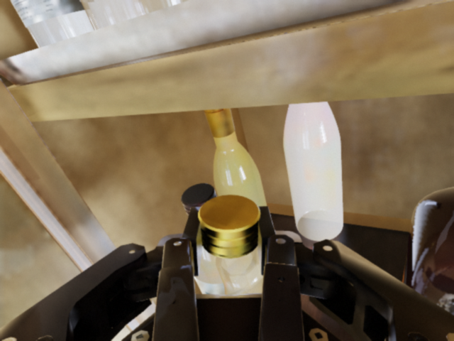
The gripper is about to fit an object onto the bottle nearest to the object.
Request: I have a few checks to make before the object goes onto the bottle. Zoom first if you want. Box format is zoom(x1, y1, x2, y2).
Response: zoom(160, 170, 320, 330)
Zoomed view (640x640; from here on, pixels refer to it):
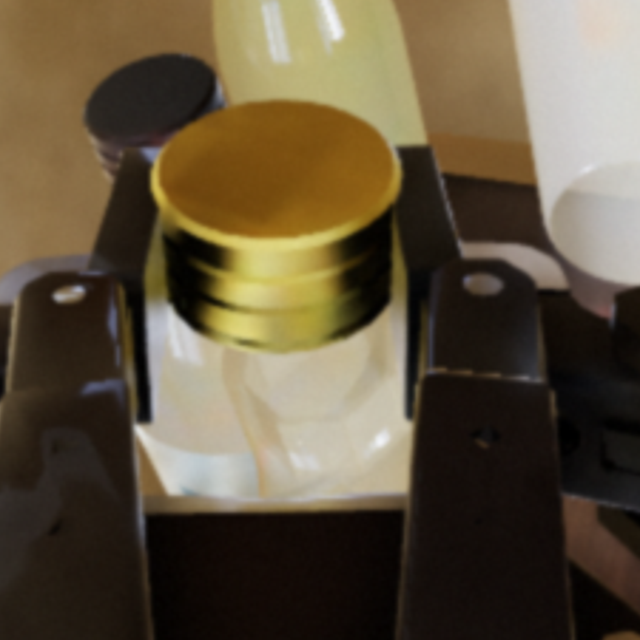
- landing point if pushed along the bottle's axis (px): (325, 394)
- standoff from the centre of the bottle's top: 29.7 mm
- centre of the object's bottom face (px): (280, 267)
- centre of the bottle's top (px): (314, 348)
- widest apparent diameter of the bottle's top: 194 px
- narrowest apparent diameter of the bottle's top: 152 px

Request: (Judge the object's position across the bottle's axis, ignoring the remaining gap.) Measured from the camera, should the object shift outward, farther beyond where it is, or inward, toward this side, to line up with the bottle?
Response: Outward

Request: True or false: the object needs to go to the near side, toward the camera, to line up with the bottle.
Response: False
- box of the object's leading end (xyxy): [162, 194, 399, 355]

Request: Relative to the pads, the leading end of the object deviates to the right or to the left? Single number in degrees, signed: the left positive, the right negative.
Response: -1

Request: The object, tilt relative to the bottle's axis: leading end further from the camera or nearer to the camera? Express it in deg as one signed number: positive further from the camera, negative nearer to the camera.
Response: -2
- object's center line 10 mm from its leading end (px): (277, 212)
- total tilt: 13 degrees
